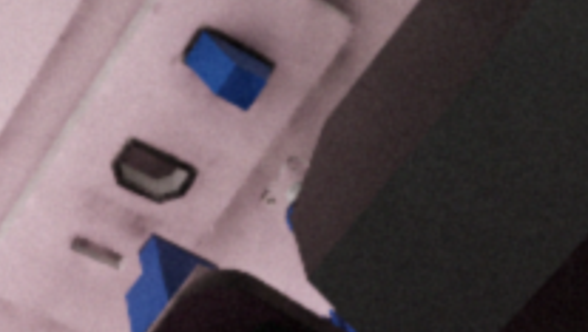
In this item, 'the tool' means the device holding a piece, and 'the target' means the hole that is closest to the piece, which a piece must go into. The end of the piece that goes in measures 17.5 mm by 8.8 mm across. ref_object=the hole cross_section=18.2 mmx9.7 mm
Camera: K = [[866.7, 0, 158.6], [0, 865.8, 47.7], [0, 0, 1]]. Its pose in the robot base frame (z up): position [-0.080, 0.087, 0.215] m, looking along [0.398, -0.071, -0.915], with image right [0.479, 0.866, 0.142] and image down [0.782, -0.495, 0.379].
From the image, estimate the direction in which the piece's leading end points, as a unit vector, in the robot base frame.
[0.00, 0.00, -1.00]

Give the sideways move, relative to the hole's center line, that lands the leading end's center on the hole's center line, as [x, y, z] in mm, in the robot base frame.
[5.5, -1.3, 0.0]

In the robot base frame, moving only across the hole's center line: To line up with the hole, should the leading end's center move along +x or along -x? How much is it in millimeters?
+x, 5 mm

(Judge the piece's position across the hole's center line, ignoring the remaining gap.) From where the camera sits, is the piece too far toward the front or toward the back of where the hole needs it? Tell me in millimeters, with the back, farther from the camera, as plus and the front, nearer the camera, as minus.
-6 mm
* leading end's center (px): (174, 263)
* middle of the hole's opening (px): (151, 173)
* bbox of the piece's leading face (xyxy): [138, 234, 217, 288]
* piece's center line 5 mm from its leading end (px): (178, 278)
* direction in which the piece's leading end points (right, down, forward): [-0.14, -0.38, 0.91]
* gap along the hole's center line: 47 mm
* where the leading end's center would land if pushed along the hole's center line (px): (146, 156)
